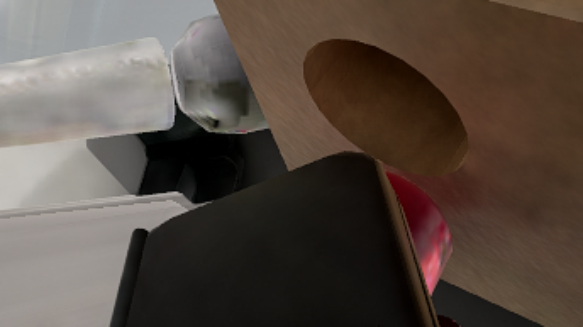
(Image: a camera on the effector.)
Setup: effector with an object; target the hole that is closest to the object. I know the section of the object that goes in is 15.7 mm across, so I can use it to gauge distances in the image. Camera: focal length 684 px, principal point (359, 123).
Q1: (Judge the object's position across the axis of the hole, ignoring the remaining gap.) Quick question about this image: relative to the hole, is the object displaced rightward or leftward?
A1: It's displaced rightward.
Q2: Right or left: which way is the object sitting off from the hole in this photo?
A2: right
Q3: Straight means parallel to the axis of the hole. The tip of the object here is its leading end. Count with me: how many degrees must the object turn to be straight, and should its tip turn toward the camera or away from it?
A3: 8 degrees, toward the camera.
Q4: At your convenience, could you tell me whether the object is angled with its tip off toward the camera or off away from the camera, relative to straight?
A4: Away
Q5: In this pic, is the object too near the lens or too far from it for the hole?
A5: Too far
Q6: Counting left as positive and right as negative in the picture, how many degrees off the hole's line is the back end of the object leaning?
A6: 3°
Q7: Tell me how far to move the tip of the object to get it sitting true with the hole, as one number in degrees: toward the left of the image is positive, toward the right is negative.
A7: 3°
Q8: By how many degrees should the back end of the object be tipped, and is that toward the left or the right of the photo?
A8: 3°, toward the right.
